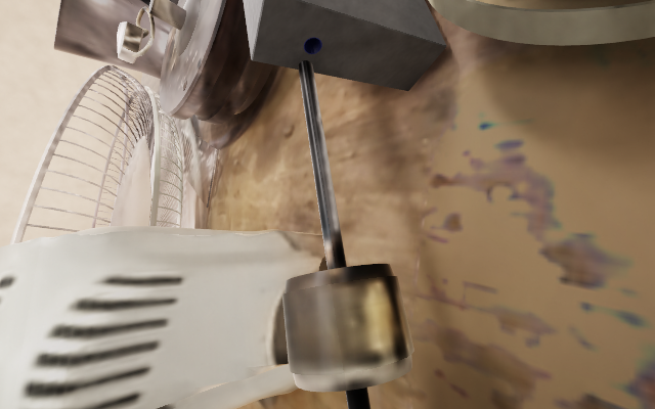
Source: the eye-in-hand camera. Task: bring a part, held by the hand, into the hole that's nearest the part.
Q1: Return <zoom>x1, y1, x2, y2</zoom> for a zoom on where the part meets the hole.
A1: <zoom>240, 30, 350, 140</zoom>
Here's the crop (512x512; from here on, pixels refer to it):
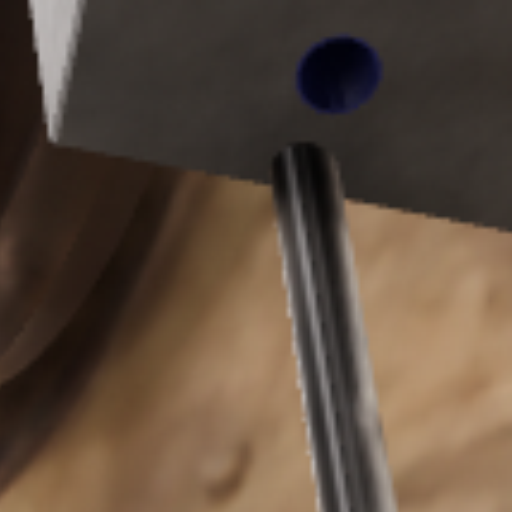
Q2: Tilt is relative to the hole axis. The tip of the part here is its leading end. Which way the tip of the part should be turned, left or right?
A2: It should be turned to the left.
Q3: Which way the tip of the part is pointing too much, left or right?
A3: It points too much to the right.
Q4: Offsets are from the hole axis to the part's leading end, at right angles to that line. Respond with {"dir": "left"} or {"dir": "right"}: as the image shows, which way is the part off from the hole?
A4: {"dir": "left"}
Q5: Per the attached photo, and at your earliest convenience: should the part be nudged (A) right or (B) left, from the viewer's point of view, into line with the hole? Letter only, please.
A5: A
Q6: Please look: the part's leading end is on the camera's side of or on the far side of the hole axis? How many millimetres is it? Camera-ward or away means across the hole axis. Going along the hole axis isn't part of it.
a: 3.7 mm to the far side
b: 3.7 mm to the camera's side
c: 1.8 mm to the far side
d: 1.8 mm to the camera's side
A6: a
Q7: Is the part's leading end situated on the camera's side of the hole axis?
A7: no
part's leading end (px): (302, 164)
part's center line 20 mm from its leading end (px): (329, 332)
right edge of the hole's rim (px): (378, 65)
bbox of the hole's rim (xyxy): [298, 39, 378, 110]
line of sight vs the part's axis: 43.7 degrees
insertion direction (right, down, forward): [-0.20, -0.92, 0.35]
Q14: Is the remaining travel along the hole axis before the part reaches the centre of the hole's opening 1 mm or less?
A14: no
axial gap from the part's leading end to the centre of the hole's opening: 5.4 mm
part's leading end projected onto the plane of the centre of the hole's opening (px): (292, 123)
